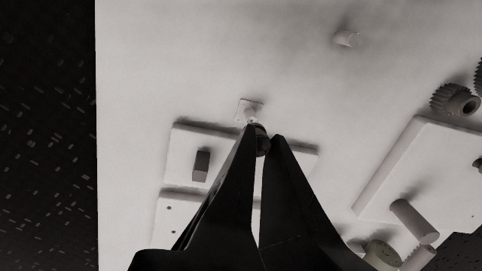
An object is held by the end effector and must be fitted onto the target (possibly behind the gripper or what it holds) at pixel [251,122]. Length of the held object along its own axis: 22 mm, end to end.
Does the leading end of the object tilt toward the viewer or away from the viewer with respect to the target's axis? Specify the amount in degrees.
2 deg away

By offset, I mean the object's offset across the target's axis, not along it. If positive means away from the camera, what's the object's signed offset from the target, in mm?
-3.2 mm

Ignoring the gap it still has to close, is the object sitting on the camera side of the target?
Yes

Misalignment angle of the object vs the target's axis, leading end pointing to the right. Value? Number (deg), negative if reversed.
-3

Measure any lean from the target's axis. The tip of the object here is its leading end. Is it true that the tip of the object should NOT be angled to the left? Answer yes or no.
yes
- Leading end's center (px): (253, 134)
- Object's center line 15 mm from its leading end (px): (258, 146)
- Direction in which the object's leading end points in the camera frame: [-0.14, -0.44, 0.89]
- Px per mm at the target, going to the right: 1.5
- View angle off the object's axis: 28 deg
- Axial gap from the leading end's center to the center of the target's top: 21.2 mm
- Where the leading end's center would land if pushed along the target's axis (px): (248, 118)
